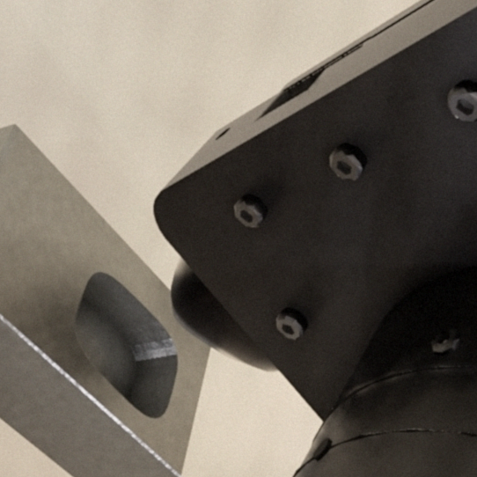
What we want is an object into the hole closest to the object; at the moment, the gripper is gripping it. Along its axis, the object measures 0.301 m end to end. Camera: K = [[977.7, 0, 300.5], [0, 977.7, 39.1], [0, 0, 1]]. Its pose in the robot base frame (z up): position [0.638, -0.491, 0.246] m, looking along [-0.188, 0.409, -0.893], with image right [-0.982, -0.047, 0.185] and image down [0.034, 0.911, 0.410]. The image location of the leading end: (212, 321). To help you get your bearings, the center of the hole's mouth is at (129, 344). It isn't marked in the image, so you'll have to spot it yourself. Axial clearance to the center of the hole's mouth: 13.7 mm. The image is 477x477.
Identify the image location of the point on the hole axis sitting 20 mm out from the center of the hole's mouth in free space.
(195, 332)

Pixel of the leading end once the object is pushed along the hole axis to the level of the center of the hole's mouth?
(169, 329)

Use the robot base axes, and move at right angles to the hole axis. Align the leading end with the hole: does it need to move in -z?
no

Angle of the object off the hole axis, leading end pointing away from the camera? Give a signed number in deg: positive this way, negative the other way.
17

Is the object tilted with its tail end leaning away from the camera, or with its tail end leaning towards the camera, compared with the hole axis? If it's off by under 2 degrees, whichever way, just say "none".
towards

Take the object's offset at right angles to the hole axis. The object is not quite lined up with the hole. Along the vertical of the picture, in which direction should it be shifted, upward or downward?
Downward

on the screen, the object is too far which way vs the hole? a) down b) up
b

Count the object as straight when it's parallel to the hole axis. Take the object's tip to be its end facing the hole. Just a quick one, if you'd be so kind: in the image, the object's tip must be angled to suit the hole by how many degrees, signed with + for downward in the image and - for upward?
-12°

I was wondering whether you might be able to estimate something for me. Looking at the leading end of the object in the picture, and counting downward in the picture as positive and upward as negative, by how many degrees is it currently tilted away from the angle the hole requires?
+12°

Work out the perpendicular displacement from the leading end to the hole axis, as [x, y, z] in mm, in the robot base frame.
[10.8, -7.4, 13.0]

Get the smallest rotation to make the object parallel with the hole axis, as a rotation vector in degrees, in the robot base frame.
[-6, -7, -19]

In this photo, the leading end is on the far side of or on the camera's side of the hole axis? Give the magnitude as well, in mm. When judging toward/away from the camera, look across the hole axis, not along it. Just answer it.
far side, 18 mm

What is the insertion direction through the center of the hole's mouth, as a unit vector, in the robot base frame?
[0.79, 0.45, -0.40]

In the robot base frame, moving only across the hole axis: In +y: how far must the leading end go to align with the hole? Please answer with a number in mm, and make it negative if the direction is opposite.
-7
